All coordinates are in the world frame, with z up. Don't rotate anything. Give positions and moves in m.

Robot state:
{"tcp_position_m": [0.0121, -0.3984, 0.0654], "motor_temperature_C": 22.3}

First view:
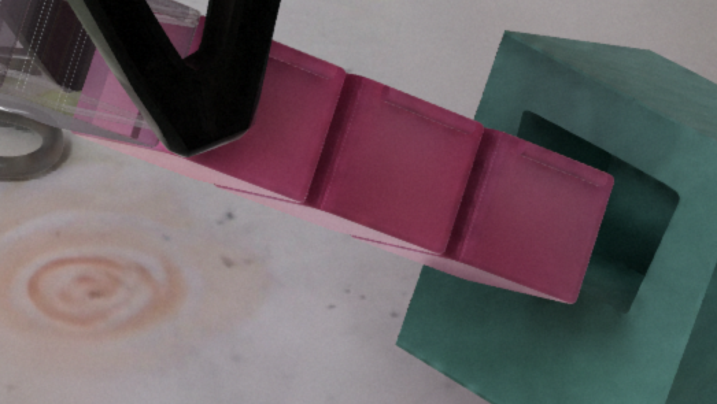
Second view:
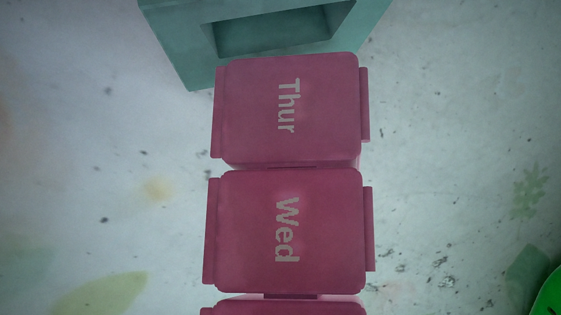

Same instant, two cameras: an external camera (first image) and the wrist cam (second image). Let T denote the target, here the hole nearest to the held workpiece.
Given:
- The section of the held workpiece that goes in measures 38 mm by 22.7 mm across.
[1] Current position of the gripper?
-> [0.0121, -0.3984, 0.0654]
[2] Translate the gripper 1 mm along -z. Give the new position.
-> [0.0121, -0.3984, 0.0644]
